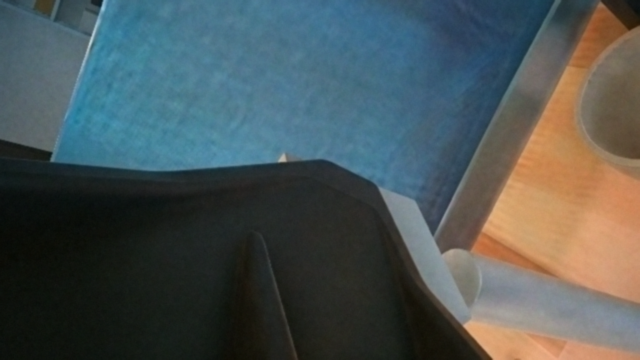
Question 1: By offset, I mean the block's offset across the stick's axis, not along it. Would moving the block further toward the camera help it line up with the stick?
No
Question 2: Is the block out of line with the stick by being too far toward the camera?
Yes
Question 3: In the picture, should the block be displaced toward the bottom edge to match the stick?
No
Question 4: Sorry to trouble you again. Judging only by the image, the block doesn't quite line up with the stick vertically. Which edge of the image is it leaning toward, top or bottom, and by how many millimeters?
Bottom, 6 mm
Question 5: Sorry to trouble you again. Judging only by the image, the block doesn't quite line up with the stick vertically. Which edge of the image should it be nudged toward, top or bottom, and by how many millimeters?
Top, 6 mm
